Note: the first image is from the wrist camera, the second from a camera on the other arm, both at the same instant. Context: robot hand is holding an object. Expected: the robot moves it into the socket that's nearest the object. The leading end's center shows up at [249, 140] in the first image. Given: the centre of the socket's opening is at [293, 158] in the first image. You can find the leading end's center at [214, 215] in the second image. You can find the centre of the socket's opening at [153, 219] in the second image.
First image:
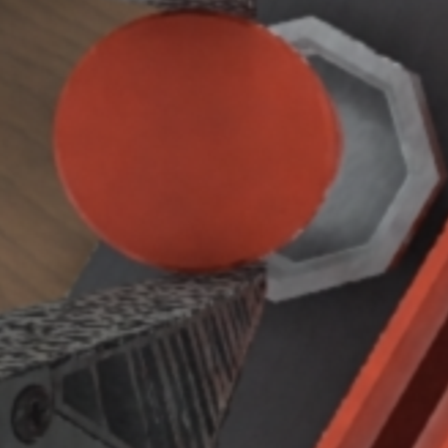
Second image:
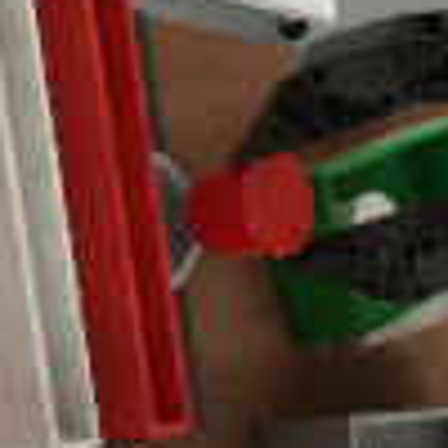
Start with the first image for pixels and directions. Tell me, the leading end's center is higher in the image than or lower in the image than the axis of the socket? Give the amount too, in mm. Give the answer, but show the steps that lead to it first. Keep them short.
Leading end at [249, 140], socket at [293, 158]
Gap along the axis ≈ 30.8 mm
Pushed straight in, it lands at [290, 139]
Its miss has a component of 19.3 px up in the image
Scale that way ≈ 4.94 px/mm
Offset = 19.3 / 4.94 = 3.9 mm
=> Higher, 3.9 mm

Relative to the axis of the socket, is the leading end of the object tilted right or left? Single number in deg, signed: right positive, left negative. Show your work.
Leading end at [249, 140]
30 mm back along its center line: [202, 141]
If it were straight, that would be at [196, 142]
The difference has a component of 5.3 px right
At about 6.87 px/mm, that's 5.3 / 6.87 = 0.8 mm
Its back end leans asin(0.8 / 30) = 2° that way, so its leading end points left
=> -2

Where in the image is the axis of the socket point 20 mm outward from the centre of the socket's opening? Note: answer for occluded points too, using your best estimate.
[267, 161]

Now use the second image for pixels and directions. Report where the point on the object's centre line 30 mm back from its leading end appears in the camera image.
[272, 202]

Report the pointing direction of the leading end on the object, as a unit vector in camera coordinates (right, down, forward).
[-0.77, 0.02, 0.64]

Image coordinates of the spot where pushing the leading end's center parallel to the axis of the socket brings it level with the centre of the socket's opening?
[158, 227]

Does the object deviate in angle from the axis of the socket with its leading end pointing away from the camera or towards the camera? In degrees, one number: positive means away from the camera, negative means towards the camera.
1

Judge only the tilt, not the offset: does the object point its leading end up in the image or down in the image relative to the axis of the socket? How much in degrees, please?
Up, 1°
